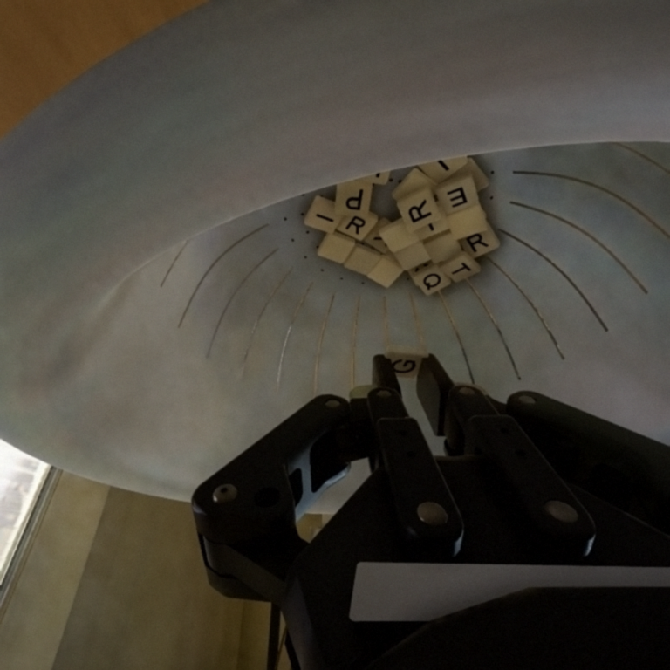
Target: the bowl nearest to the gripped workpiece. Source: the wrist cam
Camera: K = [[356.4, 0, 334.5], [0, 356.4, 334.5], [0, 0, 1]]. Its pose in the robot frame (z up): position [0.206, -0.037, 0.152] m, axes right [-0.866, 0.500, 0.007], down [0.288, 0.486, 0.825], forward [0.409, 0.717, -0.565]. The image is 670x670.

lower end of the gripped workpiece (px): x=401, y=358
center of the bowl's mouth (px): x=401, y=321
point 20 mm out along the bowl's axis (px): x=406, y=358
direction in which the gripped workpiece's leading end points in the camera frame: [-0.01, -0.76, 0.65]
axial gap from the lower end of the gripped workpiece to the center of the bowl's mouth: 13.2 mm
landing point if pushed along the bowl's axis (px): x=398, y=335
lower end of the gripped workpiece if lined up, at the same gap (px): x=404, y=345
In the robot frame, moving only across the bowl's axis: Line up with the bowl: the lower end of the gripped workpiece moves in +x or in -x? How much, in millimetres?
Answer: -x, 5.4 mm
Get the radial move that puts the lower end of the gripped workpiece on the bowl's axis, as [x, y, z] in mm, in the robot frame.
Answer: [-5.4, -10.5, 0.0]
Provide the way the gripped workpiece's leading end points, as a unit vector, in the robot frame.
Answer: [0.06, 0.09, -0.99]
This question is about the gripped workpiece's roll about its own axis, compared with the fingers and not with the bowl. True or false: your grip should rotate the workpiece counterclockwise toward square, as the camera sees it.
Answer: True
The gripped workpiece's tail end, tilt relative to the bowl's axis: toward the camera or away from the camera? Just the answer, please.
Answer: toward
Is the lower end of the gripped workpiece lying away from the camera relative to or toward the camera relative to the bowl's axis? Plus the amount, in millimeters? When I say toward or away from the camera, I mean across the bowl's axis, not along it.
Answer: away, 11.6 mm
